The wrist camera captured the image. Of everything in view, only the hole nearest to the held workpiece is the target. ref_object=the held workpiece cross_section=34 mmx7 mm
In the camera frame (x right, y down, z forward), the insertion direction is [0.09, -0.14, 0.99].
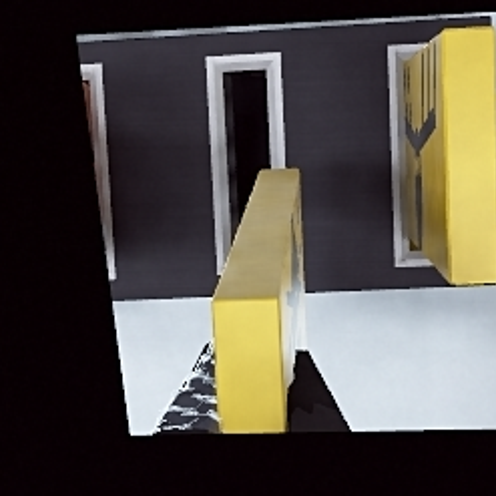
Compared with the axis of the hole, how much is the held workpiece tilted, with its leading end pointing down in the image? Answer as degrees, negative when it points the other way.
-7
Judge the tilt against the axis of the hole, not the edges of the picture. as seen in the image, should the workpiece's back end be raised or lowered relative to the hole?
it should be raised.
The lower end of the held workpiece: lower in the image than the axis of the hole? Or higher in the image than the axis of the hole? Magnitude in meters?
Lower, 0.017 m
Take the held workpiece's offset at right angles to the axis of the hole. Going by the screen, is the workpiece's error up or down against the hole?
The error is down on the screen.
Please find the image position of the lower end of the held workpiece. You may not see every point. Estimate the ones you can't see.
(283, 263)
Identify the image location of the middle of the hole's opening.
(248, 165)
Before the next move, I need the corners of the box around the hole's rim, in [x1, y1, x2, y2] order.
[215, 62, 280, 265]
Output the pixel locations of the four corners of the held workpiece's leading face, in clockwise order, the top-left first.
(259, 169), (299, 167), (306, 354), (268, 355)
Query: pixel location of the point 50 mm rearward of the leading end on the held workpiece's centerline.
(271, 343)
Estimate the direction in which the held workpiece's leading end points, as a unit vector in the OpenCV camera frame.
[0.09, -0.26, 0.96]
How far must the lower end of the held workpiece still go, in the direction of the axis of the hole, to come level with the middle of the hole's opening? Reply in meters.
Unclear when looking along the axis: probably 0.008 to 0.032 m. A side view would settle it.
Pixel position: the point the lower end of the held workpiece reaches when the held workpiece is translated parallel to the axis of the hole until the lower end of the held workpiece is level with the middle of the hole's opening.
(286, 254)
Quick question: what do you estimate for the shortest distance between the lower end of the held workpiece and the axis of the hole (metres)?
0.018 m
